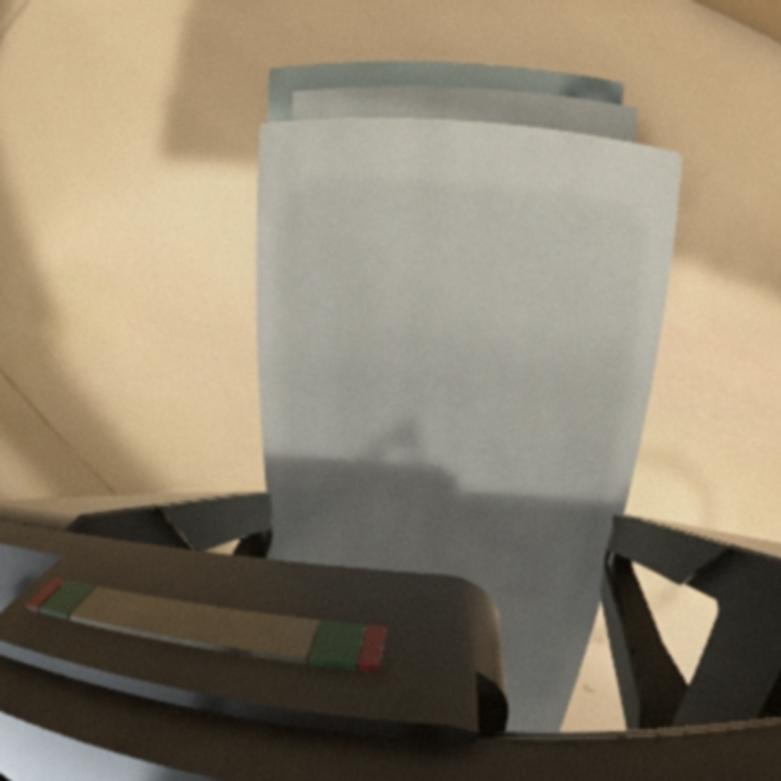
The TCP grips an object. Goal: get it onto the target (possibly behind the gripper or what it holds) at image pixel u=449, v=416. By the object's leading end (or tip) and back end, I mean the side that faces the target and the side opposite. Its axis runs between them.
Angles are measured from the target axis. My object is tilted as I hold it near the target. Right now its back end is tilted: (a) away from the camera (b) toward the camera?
b
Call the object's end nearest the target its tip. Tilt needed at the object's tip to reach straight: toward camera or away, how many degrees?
Toward, 4.5°
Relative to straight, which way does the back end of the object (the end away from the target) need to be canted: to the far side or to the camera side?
Far side
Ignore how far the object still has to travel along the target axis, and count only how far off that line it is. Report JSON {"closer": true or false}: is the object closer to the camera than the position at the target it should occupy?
{"closer": false}
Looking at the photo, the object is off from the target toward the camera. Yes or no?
No
